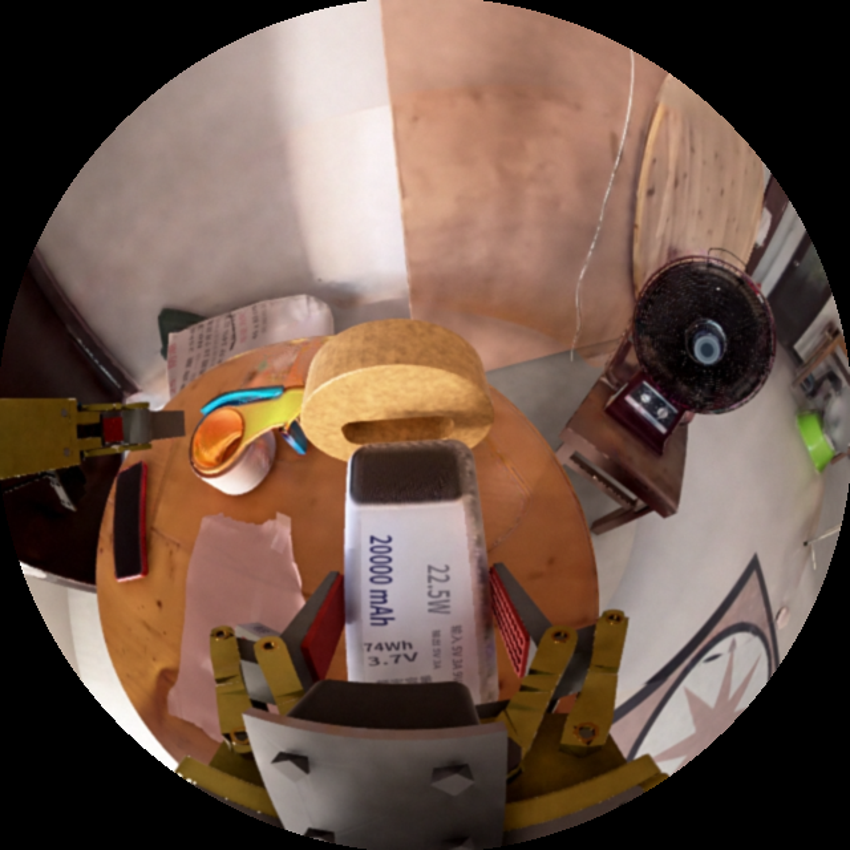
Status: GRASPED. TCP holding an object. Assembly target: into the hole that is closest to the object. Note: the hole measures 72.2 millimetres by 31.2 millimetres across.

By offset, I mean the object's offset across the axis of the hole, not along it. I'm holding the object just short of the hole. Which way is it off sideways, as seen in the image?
Right.
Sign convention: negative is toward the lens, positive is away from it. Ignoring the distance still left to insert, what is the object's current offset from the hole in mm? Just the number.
-10.5
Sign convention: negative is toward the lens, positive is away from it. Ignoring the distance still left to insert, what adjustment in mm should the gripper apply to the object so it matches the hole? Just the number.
10.5
